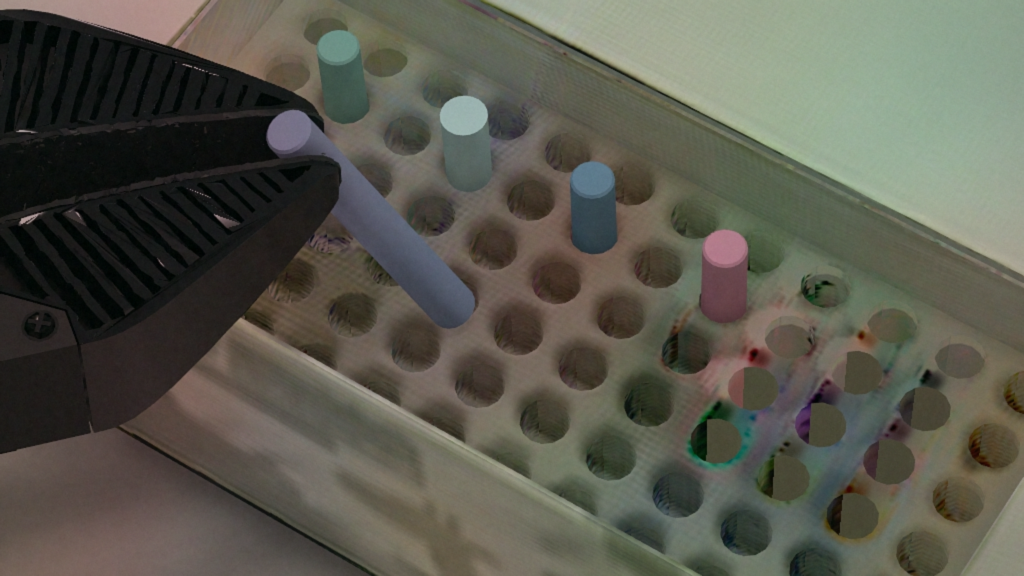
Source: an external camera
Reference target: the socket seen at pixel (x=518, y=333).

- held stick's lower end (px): x=452, y=306
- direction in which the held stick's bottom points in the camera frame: [0.36, 0.40, 0.84]
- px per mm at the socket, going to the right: 5.6
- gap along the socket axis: 2.6 mm
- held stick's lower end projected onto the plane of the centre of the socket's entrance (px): x=453, y=314
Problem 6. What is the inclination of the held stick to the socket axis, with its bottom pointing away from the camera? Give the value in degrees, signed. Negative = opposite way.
4.5
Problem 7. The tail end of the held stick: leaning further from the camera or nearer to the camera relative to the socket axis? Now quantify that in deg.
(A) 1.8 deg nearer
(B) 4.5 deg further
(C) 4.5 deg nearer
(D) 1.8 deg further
C
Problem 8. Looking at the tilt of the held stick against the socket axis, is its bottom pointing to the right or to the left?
right
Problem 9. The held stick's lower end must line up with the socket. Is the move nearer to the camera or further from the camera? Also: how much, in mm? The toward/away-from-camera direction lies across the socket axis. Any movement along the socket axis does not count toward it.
5.3 mm nearer
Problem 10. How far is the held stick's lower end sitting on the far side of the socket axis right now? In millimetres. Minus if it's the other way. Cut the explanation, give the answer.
5.3
